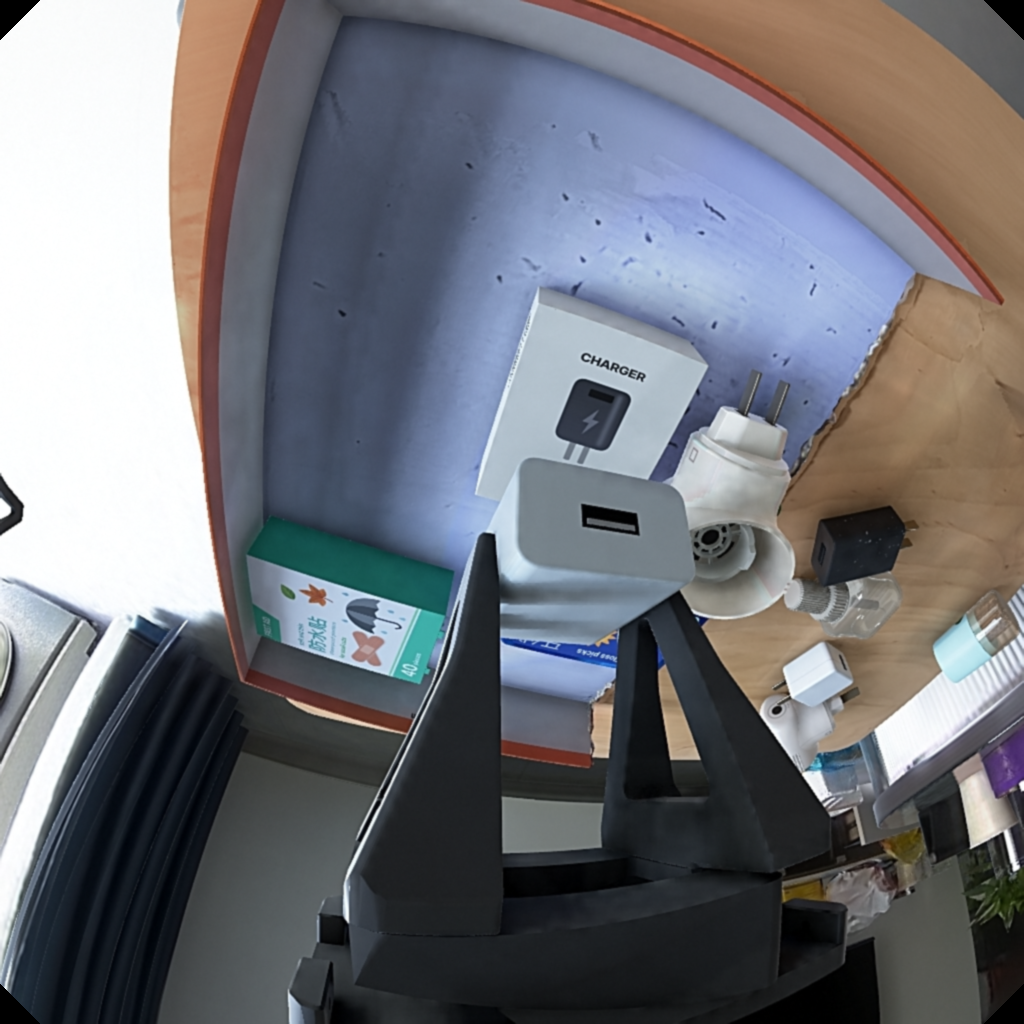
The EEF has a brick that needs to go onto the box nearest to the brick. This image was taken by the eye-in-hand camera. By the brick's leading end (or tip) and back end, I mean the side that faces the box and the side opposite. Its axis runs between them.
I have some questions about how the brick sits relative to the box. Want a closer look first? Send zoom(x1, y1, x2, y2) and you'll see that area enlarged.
zoom(360, 240, 820, 700)
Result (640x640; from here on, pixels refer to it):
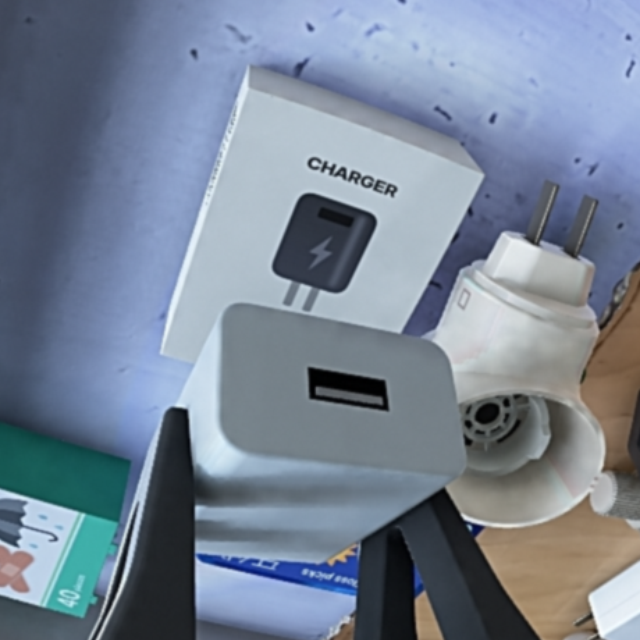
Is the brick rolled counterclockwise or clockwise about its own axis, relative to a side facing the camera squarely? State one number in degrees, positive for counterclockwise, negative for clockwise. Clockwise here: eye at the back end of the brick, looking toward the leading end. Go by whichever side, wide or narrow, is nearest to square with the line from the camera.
-22
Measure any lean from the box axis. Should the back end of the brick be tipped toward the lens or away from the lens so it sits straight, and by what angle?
Toward the lens, 21°
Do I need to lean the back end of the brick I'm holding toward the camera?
Yes.
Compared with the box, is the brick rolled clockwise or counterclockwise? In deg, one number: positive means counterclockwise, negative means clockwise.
0
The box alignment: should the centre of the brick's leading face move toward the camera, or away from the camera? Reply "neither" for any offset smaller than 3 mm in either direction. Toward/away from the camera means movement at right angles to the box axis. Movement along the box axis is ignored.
neither
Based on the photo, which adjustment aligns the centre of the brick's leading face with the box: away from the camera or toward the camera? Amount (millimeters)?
toward, 0.1 mm
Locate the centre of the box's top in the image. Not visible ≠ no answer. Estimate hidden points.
(313, 269)
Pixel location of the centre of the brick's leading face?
(287, 392)
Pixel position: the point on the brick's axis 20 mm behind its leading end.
(290, 497)
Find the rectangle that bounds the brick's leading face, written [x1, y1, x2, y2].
[161, 296, 442, 456]
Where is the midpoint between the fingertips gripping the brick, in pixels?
(287, 437)
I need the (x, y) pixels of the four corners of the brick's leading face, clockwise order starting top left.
(226, 296), (442, 340), (326, 456), (161, 434)
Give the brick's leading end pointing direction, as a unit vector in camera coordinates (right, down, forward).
[0.02, -0.86, 0.51]
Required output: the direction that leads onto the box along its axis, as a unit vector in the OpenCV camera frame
[0.06, -0.63, 0.78]
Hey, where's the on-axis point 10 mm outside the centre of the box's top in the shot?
(316, 291)
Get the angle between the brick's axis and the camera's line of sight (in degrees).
61 degrees
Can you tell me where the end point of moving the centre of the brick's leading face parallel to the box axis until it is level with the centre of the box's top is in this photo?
(281, 272)
